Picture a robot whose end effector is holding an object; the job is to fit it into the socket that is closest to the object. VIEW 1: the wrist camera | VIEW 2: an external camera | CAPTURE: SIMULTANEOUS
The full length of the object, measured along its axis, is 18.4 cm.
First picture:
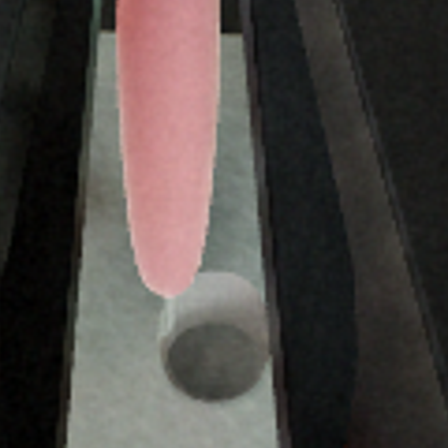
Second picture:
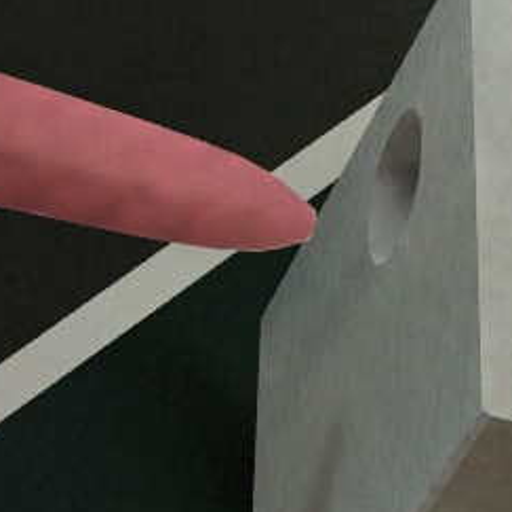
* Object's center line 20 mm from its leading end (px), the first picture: (168, 187)
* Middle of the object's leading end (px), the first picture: (168, 285)
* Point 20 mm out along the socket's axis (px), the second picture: (182, 132)
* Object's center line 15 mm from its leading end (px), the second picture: (149, 181)
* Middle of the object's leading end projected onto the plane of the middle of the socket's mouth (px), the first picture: (169, 320)
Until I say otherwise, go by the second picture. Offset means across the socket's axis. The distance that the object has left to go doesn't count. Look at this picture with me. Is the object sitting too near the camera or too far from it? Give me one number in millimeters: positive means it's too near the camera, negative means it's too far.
+3 mm
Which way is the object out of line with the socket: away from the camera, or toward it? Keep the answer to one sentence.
It is out of line toward the camera.
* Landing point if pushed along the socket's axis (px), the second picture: (389, 244)
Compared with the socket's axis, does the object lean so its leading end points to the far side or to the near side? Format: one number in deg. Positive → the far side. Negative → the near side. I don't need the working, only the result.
0.4
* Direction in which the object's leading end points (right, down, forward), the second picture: [0.92, 0.28, 0.29]
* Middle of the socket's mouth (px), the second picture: (394, 185)
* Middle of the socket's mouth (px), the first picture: (214, 333)
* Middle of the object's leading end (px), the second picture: (311, 225)
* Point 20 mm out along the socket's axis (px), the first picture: (214, 234)
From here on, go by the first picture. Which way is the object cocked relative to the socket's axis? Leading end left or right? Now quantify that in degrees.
Left, 0.6 deg
